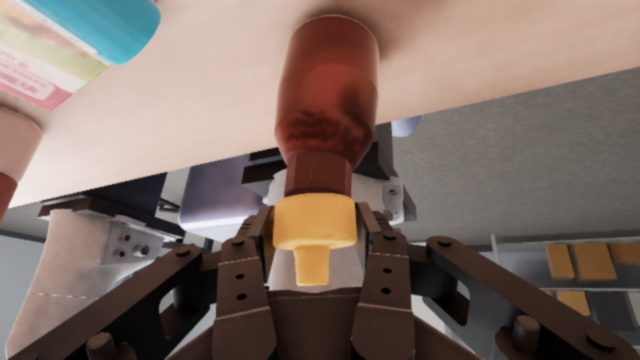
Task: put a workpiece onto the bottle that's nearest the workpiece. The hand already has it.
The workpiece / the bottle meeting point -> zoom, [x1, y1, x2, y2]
[210, 120, 380, 290]
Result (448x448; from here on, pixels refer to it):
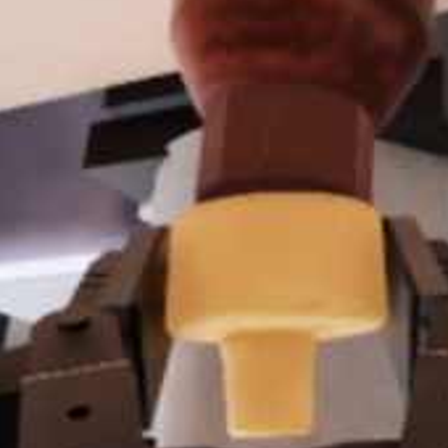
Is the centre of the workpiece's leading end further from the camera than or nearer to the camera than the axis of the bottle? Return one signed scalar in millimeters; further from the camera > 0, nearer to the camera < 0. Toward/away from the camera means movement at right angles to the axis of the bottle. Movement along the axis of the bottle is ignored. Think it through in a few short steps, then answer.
Leading end at (276, 219), bottle at (281, 208)
Gap along the axis ≈ 3.5 mm
Pushed straight on, it lands at (277, 202)
Its miss has a component of 6.2 px nearer to the camera
Scale that way ≈ 1.8 px/mm
Offset = 6.2 / 1.8 = 3.4 mm
=> -3.4
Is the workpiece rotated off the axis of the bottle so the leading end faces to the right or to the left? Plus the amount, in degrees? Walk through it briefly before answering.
Leading end at (276, 219)
30 mm back along its center line: (282, 380)
If it were straight, that would be at (265, 379)
The difference has a component of 17.6 px to the right
At about 5.6 px/mm, that's 17.6 / 5.6 = 3.1 mm
Its back end leans asin(3.1 / 30) = 6° that way, so its leading end points to the left
=> 6 degrees left
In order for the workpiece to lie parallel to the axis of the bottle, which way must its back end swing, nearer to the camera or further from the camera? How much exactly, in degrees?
5 degrees nearer
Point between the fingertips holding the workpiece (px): (276, 277)
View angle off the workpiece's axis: 76 degrees
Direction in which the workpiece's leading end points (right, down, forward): [-0.04, -0.95, 0.32]
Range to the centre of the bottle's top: 15.8 cm
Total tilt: 8 degrees
